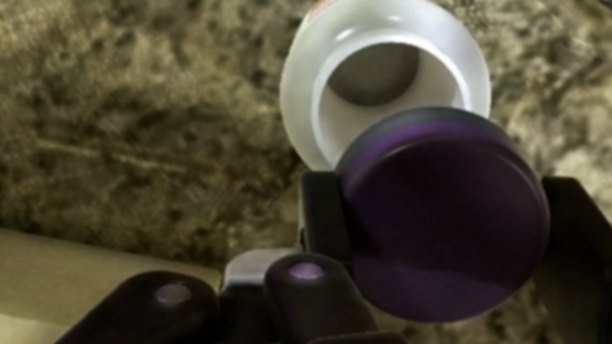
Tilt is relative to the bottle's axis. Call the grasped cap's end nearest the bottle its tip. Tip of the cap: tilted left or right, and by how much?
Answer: Left by 4°
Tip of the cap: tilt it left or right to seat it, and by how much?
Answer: Right by 4°
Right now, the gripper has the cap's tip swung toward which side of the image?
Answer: Left
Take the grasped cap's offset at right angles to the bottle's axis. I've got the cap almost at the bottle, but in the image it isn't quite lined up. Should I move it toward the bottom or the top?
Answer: top
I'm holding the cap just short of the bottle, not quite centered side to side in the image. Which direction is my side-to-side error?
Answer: Rightward.
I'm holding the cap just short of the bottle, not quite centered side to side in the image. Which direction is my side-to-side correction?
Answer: Leftward.
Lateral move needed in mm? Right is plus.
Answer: -6 mm
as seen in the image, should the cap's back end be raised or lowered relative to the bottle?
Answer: it should be raised.
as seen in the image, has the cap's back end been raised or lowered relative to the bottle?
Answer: it's been lowered.
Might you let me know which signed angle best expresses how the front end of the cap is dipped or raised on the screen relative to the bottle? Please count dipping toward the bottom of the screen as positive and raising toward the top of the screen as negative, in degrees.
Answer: -12°
